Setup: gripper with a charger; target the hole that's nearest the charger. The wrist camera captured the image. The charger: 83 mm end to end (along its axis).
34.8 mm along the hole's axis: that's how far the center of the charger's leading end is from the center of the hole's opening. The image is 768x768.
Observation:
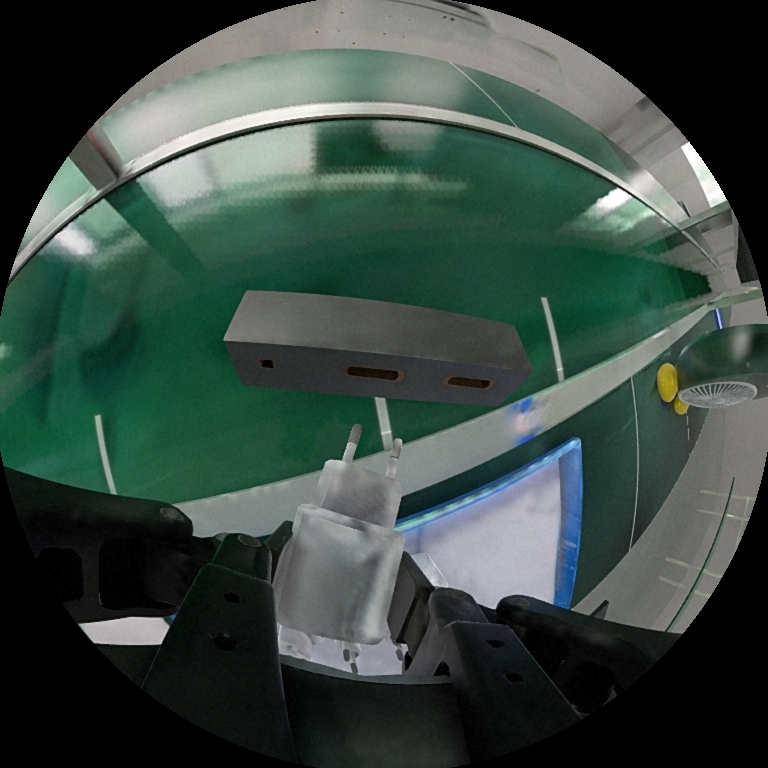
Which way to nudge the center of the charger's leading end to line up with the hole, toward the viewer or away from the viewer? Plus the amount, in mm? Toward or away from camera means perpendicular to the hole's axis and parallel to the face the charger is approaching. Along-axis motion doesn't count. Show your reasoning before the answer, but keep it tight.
Leading end at [379, 431], hole at [373, 373]
Gap along the axis ≈ 34.8 mm
Pushed straight in, it lands at [378, 365]
Its miss has a component of 7.3 px toward the viewer
Scale that way ≈ 1.18 px/mm
Offset = 7.3 / 1.18 = 6.2 mm
Answer: away, 6.2 mm
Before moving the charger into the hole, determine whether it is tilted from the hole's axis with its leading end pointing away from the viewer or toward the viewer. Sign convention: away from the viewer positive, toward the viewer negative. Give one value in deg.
+2
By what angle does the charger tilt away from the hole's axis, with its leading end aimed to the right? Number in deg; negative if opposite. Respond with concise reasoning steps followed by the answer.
Leading end at [379, 431]
50 mm back along its center line: [345, 548]
If it were straight, that would be at [381, 553]
The difference has a component of 35.5 px to the left
At about 2.73 px/mm, that's 35.5 / 2.73 = 13.0 mm
Its rear end leans asin(13.0 / 50) = 15° that way, so its leading end points to the right
Answer: +15
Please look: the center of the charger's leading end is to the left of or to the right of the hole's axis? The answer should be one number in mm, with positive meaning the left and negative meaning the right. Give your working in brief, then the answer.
Leading end at [379, 431], hole at [373, 373]
Gap along the axis ≈ 34.8 mm
Pushed straight in, it lands at [378, 365]
Its miss has a component of 5.3 px to the right
Scale that way ≈ 2.0 px/mm
Offset = 5.3 / 2.0 = 2.6 mm
Answer: -2.6
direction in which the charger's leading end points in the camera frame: [0.24, -0.79, 0.56]
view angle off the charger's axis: 66 deg
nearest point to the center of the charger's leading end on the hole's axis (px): [373, 437]
